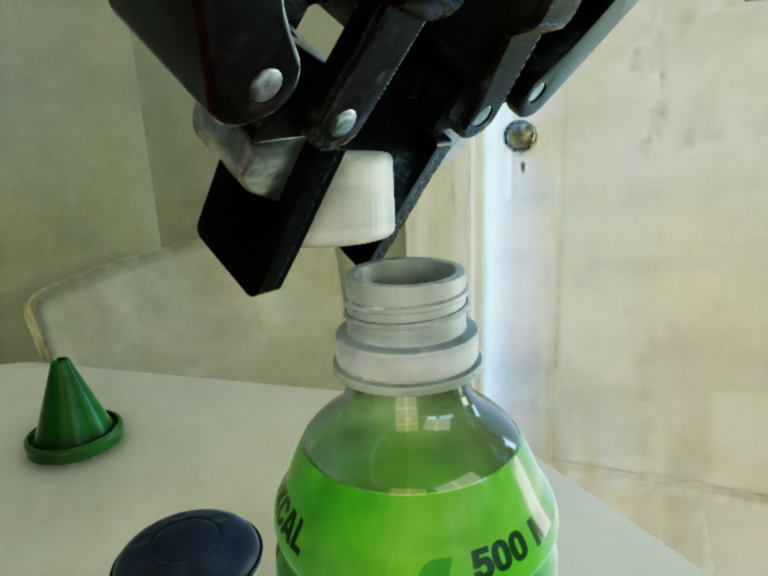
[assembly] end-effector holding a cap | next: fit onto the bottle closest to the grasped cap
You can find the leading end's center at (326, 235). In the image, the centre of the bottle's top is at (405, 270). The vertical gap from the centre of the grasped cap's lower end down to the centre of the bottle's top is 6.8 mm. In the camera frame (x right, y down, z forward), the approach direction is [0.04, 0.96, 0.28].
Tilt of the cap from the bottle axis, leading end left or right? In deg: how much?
left, 1 degree
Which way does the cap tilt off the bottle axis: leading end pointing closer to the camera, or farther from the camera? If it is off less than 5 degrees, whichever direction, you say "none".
none
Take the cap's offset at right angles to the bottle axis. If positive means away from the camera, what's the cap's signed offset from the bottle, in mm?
+7.2 mm
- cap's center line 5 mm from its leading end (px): (325, 212)
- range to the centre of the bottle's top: 13.3 cm
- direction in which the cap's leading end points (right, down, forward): [0.03, 0.96, 0.26]
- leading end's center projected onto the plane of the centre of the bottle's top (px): (328, 265)
